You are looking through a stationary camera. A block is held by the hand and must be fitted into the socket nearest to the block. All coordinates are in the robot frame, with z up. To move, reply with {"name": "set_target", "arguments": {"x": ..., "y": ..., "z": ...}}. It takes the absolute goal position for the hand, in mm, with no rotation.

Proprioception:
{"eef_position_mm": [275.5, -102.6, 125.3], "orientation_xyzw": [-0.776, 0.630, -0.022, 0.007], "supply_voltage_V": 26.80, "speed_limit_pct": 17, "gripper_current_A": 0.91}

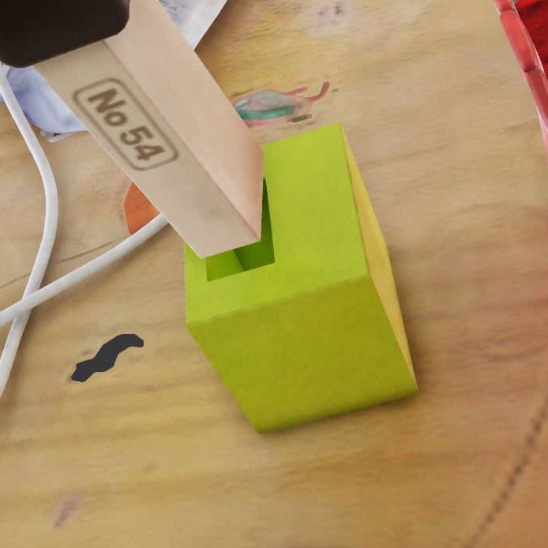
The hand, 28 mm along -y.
{"name": "set_target", "arguments": {"x": 275.5, "y": -130.6, "z": 125.3}}

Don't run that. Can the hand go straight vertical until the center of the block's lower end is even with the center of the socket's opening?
{"name": "set_target", "arguments": {"x": 275.5, "y": -102.6, "z": 112.8}}

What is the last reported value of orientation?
[-0.776, 0.630, -0.022, 0.007]
